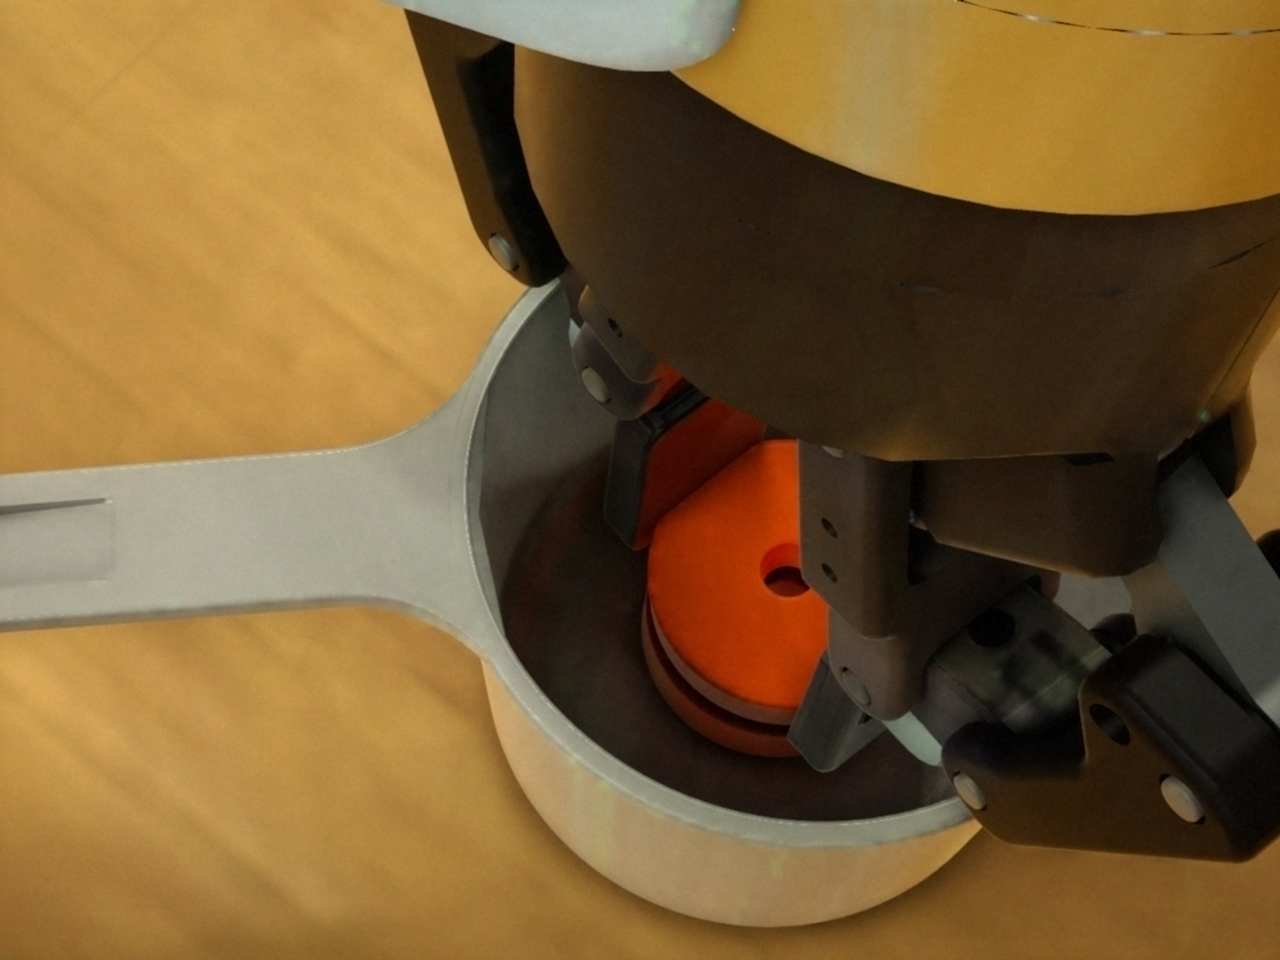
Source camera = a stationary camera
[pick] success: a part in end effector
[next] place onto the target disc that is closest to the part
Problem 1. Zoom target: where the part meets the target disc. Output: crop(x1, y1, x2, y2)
crop(480, 370, 960, 850)
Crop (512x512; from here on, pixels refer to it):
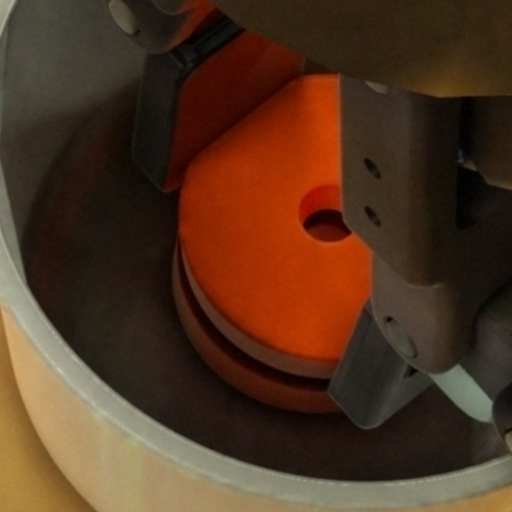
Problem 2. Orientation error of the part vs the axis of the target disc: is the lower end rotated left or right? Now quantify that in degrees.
right, 3.8 degrees
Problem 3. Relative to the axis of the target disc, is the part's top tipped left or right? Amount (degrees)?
left, 3.8 degrees
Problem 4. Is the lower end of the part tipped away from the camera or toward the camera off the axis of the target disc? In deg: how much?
away, 6.1 degrees
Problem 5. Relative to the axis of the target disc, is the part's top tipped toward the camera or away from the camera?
toward
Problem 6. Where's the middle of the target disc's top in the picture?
(322, 252)
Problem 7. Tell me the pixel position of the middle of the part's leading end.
(328, 237)
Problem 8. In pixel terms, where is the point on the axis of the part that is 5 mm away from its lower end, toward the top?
(329, 225)
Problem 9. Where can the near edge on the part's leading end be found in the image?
(289, 376)
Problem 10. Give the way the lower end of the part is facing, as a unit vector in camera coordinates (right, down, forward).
[0.03, 0.33, 0.94]
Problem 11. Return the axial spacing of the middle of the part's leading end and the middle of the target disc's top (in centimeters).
0.57 cm
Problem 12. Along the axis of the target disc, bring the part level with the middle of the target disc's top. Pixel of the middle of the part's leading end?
(323, 254)
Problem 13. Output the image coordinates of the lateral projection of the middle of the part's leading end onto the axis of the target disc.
(326, 235)
